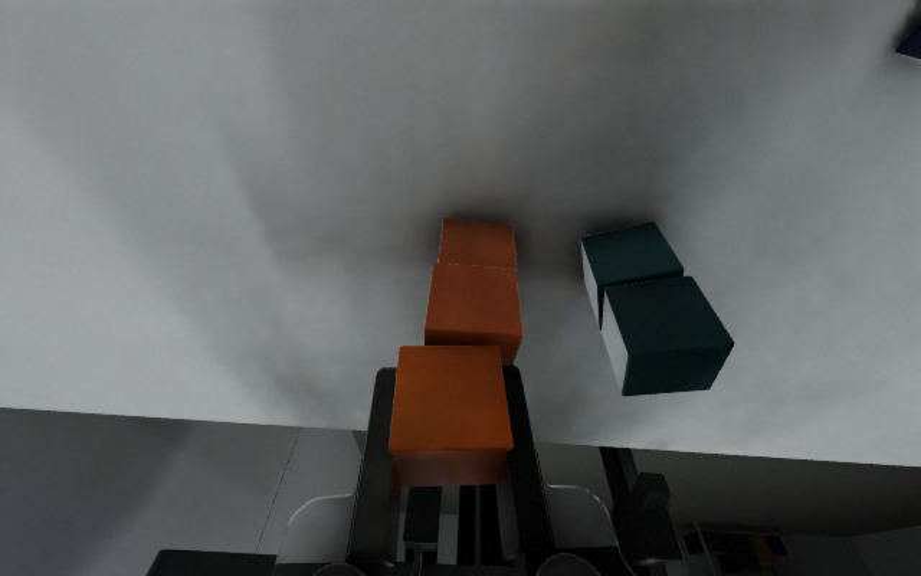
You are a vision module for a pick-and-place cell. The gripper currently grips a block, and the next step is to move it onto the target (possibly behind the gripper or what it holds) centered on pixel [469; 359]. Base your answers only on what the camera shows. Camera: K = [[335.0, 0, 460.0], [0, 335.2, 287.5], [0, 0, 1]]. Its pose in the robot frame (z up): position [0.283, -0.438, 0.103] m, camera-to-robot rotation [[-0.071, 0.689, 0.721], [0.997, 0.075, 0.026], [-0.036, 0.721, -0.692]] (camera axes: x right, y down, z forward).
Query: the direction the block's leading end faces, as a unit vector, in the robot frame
[0.03, -0.08, -1.00]
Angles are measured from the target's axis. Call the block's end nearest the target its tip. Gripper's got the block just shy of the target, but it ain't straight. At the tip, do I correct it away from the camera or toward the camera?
Toward
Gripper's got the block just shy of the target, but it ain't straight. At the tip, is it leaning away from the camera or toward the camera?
Away
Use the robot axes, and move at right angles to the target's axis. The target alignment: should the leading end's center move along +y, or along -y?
+y
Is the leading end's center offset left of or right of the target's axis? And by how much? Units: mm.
Left, 5.9 mm
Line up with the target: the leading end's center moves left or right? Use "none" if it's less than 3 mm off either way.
Right
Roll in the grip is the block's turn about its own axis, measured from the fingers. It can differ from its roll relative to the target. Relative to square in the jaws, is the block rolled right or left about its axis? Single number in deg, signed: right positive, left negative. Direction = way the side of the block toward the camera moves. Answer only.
1
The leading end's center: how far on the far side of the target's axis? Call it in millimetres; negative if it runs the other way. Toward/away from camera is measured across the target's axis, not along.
2.6
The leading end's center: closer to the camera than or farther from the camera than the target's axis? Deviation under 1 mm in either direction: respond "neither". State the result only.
Farther
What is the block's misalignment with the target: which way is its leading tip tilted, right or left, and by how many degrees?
Left, 5 degrees
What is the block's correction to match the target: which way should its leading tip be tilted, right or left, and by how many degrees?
Right, 5 degrees
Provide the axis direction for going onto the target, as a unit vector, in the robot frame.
[0.00, 0.00, -1.00]
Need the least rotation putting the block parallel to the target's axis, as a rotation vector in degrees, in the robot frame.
[5, 2, 0]
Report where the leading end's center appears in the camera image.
[447, 371]
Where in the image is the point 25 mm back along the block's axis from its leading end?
[450, 467]
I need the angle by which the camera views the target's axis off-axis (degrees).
58°
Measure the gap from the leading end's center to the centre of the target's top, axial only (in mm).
2.6 mm
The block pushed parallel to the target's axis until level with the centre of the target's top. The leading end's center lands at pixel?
[448, 363]
